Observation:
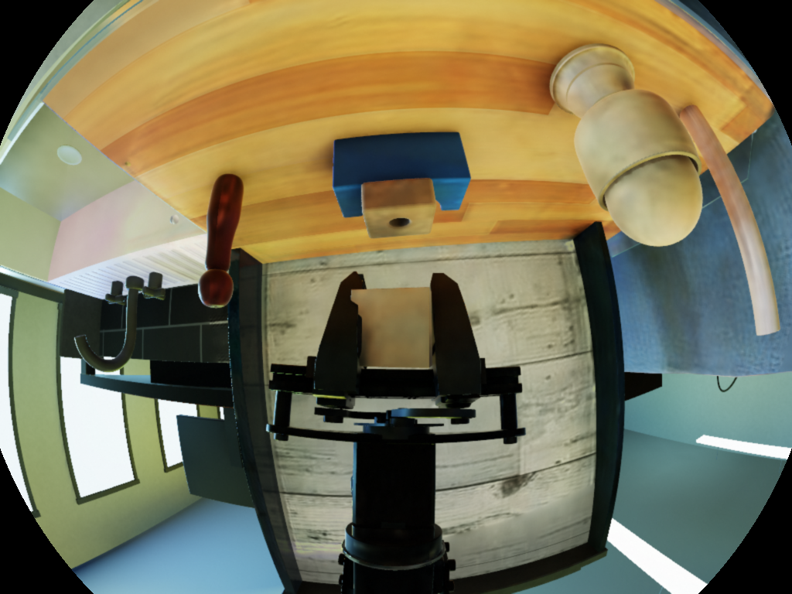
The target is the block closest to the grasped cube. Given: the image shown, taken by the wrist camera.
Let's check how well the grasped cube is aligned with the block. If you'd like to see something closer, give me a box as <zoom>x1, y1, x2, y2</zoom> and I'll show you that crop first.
<zoom>280, 180, 510, 410</zoom>
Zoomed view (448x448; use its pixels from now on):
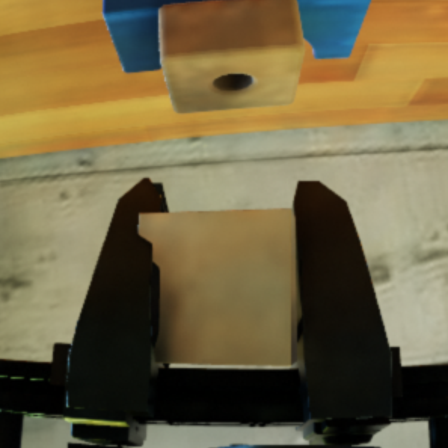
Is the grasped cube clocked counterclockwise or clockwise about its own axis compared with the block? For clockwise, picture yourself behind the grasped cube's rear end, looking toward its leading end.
counterclockwise
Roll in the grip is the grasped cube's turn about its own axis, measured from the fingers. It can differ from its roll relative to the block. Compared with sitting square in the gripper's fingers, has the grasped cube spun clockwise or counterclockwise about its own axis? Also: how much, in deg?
11 degrees counterclockwise
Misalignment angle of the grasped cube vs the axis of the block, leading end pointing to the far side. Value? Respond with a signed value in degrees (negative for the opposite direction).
-2
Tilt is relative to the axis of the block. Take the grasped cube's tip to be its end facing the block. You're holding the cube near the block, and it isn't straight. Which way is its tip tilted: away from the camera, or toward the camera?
toward
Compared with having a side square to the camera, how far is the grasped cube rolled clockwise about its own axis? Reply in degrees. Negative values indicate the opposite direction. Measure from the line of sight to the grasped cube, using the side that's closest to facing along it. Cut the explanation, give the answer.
-12
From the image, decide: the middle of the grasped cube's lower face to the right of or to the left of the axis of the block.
left
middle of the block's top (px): (233, 85)
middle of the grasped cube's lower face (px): (227, 223)
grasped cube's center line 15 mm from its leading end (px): (227, 294)
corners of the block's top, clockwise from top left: (158, 60), (307, 48), (294, 106), (173, 116)
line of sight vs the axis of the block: 64 degrees
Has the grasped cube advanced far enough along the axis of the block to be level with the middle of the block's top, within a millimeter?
no
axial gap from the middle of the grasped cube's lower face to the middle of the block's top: 31.2 mm
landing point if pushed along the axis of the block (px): (215, 90)
